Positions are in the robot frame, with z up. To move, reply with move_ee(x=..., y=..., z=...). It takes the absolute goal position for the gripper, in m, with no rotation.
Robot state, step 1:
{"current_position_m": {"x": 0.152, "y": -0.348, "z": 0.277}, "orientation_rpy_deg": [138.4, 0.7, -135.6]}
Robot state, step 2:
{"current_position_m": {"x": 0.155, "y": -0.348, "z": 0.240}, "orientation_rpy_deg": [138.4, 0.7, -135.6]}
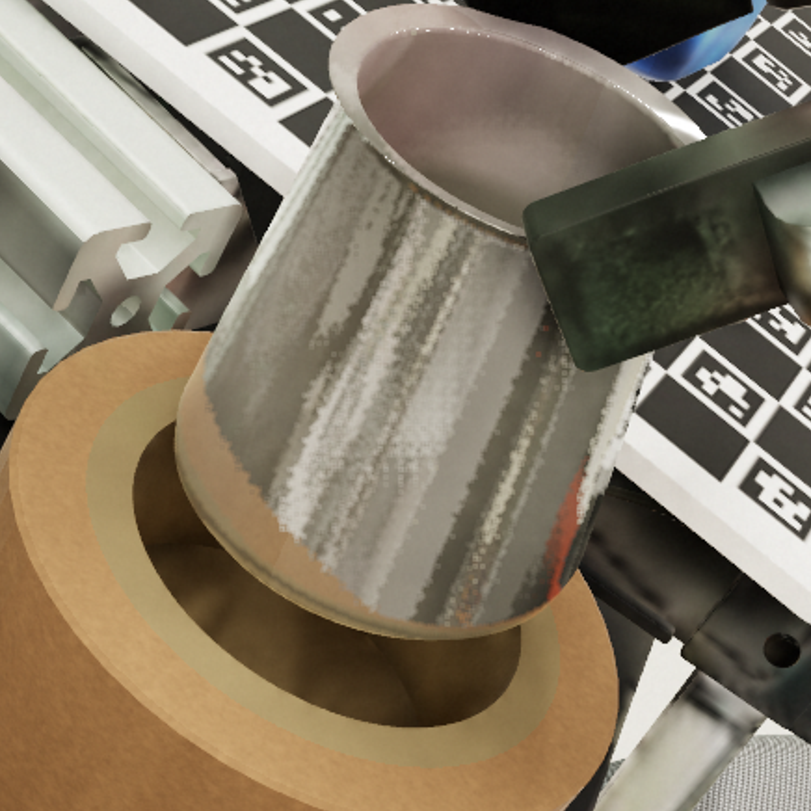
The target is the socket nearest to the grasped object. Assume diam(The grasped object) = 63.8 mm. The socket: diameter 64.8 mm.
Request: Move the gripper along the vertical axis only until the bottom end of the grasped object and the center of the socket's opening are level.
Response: move_ee(x=0.155, y=-0.348, z=0.233)
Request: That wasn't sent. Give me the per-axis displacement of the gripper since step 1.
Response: {"x": 0.003, "y": 0.000, "z": -0.037}
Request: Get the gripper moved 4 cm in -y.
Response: move_ee(x=0.155, y=-0.388, z=0.240)
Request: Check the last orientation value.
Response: [138.4, 0.7, -135.6]
